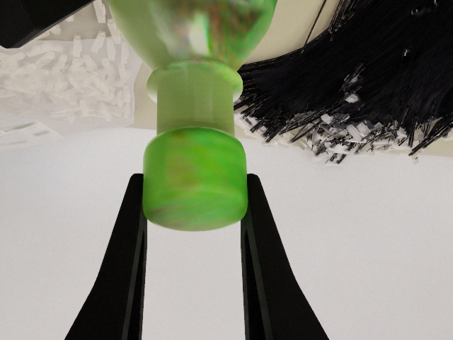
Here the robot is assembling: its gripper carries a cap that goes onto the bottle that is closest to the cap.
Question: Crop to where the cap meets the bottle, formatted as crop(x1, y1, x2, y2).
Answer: crop(100, 90, 270, 260)
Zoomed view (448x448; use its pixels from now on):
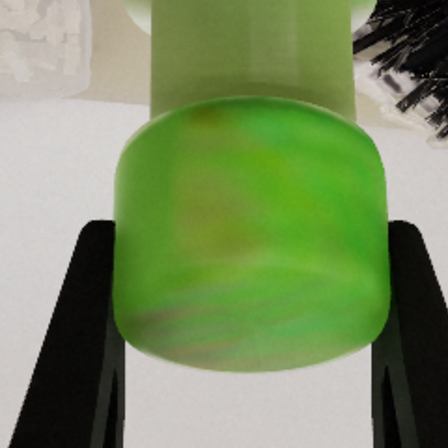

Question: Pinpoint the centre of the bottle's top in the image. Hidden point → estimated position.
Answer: (253, 126)

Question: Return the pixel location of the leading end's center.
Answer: (250, 171)

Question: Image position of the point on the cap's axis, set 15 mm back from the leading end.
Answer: (251, 292)

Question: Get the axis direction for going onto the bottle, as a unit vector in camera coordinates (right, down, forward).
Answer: [-0.03, -0.94, 0.34]

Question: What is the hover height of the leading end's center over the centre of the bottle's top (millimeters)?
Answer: 7 mm

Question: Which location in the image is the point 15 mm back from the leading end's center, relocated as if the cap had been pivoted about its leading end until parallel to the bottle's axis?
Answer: (252, 300)

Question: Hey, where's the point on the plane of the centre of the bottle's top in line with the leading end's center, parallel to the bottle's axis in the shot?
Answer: (250, 113)

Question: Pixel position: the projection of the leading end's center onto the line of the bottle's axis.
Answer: (254, 183)

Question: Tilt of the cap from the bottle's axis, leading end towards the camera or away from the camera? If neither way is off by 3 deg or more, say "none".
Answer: away

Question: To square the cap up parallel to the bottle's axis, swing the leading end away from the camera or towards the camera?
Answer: towards

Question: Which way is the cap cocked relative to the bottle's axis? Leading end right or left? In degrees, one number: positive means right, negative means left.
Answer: 0

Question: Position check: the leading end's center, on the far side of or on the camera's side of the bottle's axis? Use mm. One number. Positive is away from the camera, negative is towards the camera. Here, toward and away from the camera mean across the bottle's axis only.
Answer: -4

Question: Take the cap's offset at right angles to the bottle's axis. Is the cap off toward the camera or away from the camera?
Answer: toward the camera
